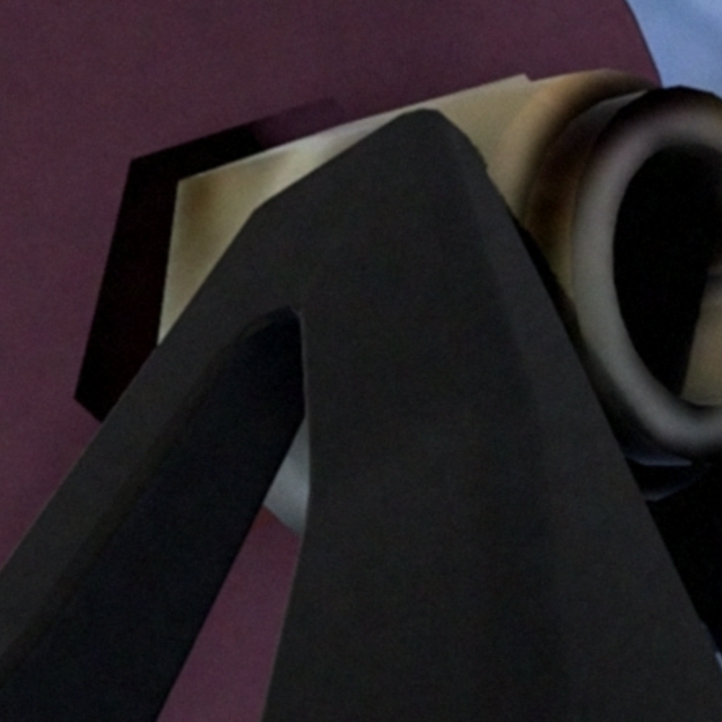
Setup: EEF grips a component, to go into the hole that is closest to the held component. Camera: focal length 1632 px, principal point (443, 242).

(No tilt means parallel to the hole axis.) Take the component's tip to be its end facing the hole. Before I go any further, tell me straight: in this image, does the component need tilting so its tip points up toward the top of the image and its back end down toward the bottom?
Yes
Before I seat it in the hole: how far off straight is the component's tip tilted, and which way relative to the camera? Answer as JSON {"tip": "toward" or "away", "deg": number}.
{"tip": "toward", "deg": 4.6}
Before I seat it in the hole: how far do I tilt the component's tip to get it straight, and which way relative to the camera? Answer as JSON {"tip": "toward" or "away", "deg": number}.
{"tip": "away", "deg": 4.6}
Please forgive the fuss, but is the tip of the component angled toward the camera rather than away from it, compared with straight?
Yes
